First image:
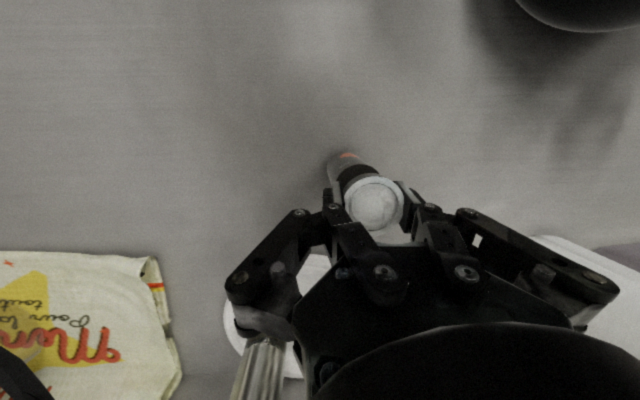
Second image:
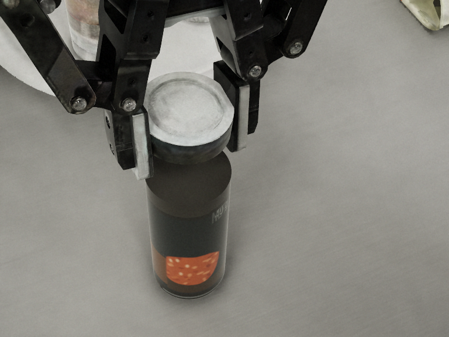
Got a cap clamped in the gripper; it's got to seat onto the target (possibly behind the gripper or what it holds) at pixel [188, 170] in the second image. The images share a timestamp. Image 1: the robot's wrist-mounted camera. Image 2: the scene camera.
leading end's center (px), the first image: (369, 202)
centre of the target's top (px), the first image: (358, 188)
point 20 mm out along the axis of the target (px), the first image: (364, 196)
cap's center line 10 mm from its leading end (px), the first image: (372, 206)
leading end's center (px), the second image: (183, 126)
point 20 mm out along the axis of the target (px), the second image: (187, 141)
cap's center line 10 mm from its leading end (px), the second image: (185, 111)
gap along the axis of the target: 29.4 mm
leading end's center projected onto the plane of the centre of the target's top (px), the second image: (184, 169)
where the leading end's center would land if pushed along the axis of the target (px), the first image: (360, 190)
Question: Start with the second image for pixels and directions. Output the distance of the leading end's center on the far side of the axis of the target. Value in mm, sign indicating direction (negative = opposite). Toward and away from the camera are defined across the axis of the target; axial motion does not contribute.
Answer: 0.5
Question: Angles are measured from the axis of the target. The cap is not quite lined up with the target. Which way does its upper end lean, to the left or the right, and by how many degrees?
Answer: To the right, 4°
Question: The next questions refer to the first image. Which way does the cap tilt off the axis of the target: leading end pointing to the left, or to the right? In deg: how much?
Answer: right, 3°
